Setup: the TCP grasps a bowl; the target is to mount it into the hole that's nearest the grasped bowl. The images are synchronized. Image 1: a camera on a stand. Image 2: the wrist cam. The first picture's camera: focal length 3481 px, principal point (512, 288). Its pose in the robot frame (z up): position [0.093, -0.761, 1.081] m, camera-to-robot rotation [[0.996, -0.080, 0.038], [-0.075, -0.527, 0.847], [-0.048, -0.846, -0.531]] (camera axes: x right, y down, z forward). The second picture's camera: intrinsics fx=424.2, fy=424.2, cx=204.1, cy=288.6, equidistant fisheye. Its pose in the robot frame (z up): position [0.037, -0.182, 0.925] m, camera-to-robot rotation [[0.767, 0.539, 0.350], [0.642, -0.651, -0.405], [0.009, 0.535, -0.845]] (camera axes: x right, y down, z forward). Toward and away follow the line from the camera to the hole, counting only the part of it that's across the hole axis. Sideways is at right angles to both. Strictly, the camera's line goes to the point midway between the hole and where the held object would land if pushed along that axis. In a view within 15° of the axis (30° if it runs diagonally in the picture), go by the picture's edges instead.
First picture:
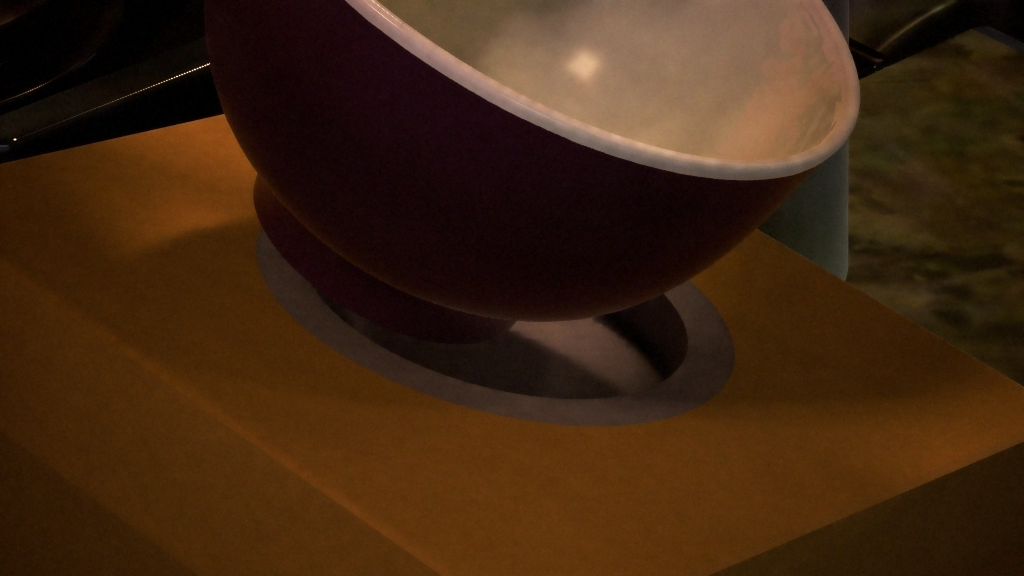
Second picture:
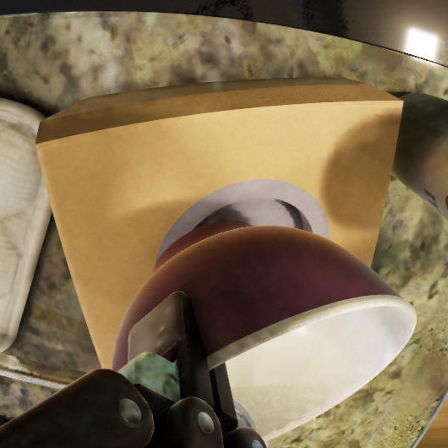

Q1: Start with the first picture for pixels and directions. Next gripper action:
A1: Swing the bowl's rear end 13 deg left and 5 deg farther from the camera, pivoting on its leading end. Move the bowl 20.6 mm right and 10.0 mm farther from the camera. Then guide it straight in.
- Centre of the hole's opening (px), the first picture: (497, 296)
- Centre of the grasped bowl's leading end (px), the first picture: (388, 244)
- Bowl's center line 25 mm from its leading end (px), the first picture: (452, 133)
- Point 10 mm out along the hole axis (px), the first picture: (511, 246)
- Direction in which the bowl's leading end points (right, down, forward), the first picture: [-0.45, 0.75, 0.49]
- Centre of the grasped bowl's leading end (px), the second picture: (210, 266)
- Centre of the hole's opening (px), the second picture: (247, 264)
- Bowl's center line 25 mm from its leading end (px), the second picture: (233, 313)
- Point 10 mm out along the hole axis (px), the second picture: (255, 277)
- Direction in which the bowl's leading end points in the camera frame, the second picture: [-0.35, -0.76, 0.54]
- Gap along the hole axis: 8.9 mm
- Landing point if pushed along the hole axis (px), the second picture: (204, 254)
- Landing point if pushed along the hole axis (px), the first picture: (377, 289)
